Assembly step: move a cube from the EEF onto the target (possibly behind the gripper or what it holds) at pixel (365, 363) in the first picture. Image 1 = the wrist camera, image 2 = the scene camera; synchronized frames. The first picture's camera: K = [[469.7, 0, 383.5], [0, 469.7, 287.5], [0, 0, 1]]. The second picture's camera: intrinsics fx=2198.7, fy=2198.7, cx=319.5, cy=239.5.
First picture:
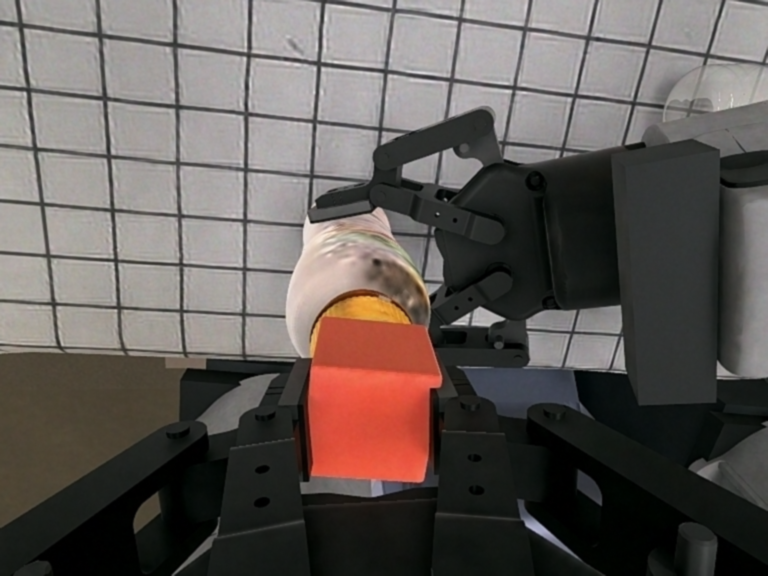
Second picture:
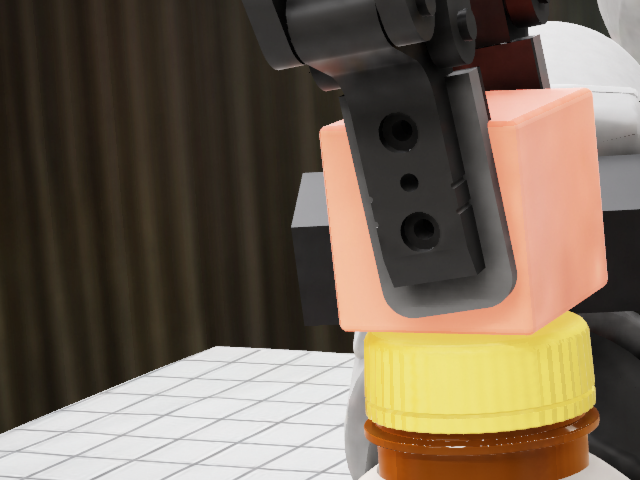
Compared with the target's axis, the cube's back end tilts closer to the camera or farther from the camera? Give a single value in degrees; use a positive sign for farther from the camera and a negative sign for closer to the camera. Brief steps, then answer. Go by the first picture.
If it were straight, the cube would be seen about 30° from end-on
It's seen about 29° from end-on
Its back end leans 30 - 29 = 1° closer to the camera, so its leading end points farther from the camera
Final answer: -1
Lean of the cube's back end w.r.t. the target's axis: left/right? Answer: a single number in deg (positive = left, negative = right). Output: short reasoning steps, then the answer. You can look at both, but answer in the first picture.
Leading end at (368, 366)
30 mm back along its center line: (370, 418)
If it were straight, that would be at (376, 419)
The difference has a component of 5.9 px left
At about 3.52 px/mm, that's 5.9 / 3.52 = 1.7 mm
Its back end leans asin(1.7 / 30) = 3° that way, so its leading end points right
Final answer: 3
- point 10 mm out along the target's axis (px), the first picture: (368, 378)
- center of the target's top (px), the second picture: (475, 323)
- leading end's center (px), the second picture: (476, 308)
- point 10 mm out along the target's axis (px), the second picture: (472, 265)
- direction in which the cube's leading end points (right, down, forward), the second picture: [0.11, 0.98, 0.19]
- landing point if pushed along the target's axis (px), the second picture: (477, 322)
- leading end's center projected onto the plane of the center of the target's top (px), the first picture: (368, 363)
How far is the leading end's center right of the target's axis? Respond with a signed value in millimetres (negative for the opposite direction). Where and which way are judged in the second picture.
0.3
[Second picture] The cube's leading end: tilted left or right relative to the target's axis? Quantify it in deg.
2 degrees right
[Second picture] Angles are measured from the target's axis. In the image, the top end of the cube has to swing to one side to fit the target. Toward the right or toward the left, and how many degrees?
Toward the right, 2°
